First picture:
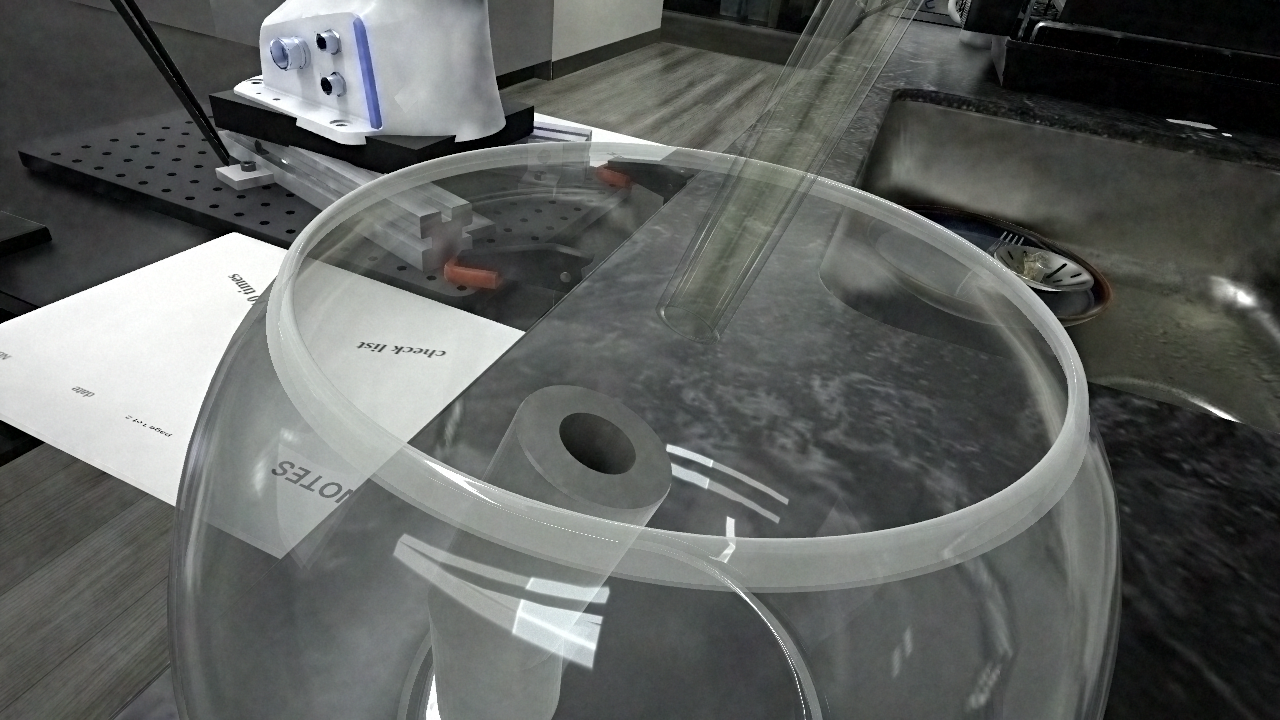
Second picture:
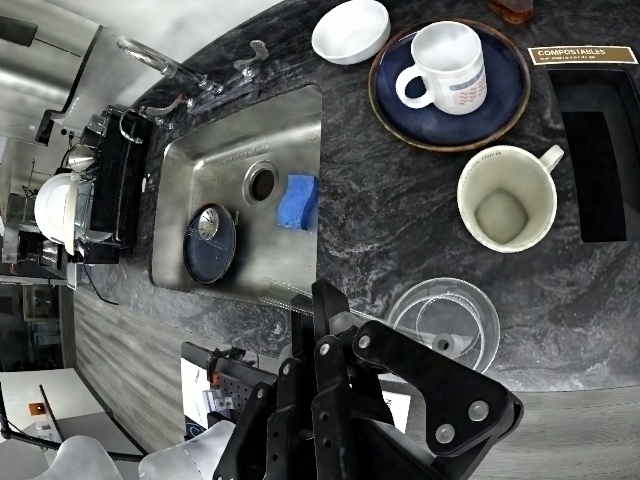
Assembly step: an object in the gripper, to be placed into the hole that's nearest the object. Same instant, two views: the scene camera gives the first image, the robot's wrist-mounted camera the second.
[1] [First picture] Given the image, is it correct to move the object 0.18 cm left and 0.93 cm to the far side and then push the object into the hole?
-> Not yet. That move goes the wrong way. Swing the object's rear end 2° right, pivoting on its leading end. Move the object 0.18 cm left and 0.93 cm to the near side. Then guide it straight in.
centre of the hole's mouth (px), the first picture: (598, 442)
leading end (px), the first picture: (686, 323)
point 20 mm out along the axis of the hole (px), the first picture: (663, 335)
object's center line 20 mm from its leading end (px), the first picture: (758, 198)
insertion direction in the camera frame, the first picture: [-0.45, 0.75, 0.48]
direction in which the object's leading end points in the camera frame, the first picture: [-0.43, 0.78, 0.46]
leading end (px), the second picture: (429, 340)
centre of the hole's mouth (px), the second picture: (443, 344)
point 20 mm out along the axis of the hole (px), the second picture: (438, 342)
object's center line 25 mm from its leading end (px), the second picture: (420, 338)
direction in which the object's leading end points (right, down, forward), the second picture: [0.62, 0.37, 0.69]
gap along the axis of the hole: 1.90 cm
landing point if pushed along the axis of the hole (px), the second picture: (434, 343)
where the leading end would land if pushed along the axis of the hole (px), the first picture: (627, 418)

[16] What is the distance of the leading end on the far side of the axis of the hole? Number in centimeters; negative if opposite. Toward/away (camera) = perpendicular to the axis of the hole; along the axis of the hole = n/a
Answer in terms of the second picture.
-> 0.93

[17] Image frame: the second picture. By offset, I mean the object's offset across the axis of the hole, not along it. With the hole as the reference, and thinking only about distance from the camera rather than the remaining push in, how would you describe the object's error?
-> Further from the camera than the target
